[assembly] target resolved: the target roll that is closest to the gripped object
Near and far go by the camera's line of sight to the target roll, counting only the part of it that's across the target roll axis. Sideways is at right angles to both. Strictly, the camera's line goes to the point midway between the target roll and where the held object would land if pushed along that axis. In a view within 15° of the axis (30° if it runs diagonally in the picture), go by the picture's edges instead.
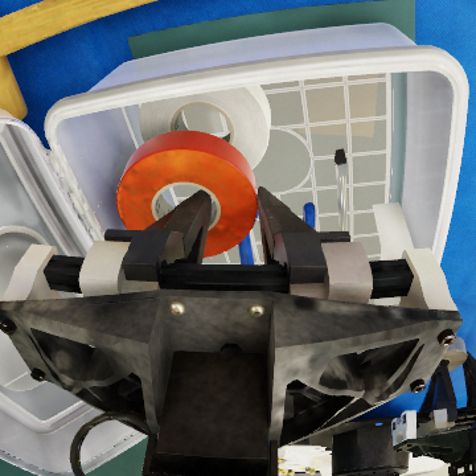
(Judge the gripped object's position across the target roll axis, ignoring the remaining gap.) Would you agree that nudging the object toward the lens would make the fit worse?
No
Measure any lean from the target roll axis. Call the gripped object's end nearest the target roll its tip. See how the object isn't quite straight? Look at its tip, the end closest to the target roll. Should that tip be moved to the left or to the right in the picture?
Right
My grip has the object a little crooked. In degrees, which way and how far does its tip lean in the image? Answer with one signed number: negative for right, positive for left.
8°
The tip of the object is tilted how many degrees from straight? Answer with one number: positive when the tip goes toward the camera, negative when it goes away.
-6°
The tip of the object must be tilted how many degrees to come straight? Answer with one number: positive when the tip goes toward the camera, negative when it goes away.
+6°
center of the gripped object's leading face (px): (188, 189)
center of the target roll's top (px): (201, 131)
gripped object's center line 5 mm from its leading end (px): (188, 194)
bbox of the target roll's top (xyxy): [138, 69, 269, 184]
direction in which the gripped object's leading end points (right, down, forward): [0.00, -0.52, 0.85]
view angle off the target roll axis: 33 degrees
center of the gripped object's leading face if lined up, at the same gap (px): (194, 148)
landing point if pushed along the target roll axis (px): (195, 170)
